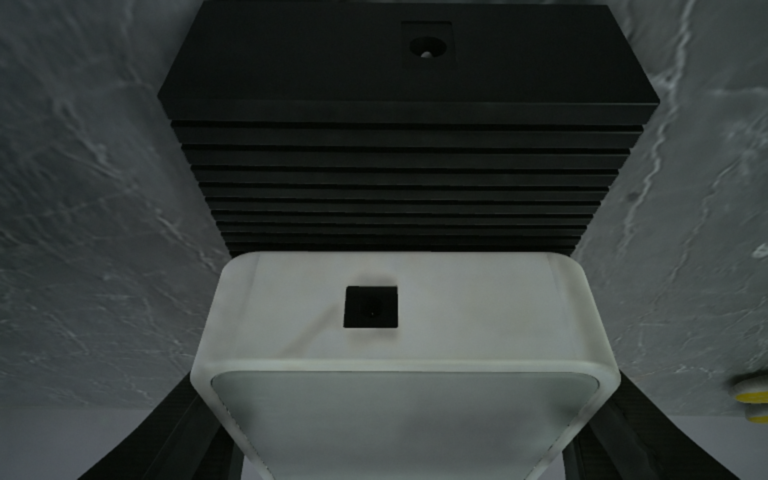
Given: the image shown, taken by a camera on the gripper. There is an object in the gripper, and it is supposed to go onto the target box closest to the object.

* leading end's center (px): (398, 372)
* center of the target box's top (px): (395, 333)
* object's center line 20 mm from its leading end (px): (399, 452)
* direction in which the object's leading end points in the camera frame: [0.01, -0.75, 0.66]
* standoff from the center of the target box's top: 6 mm
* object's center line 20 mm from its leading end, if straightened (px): (399, 454)
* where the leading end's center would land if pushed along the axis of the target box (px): (398, 349)
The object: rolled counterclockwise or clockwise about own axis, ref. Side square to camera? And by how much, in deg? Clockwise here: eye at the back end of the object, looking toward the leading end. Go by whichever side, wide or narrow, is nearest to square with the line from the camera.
clockwise, 1°
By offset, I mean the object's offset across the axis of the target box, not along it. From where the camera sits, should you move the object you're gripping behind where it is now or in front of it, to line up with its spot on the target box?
In front
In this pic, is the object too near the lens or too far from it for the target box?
Too far
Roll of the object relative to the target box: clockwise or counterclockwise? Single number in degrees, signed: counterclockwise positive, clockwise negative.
1
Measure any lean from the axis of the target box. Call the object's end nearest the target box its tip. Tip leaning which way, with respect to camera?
Away from the camera.
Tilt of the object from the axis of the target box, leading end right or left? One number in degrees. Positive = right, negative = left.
0
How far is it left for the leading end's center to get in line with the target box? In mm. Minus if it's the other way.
1
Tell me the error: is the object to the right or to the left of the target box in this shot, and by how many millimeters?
To the right, 1 millimeter
